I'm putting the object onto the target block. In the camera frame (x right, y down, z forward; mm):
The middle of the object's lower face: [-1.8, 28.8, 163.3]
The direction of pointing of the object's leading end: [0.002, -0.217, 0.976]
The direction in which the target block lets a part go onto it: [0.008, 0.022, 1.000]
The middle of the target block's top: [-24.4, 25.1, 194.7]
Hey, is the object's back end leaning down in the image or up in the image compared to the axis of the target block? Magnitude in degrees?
14° down
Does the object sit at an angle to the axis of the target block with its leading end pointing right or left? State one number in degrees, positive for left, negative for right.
0
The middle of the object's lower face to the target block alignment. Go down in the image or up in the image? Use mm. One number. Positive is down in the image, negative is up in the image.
-4
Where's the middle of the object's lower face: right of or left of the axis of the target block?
right
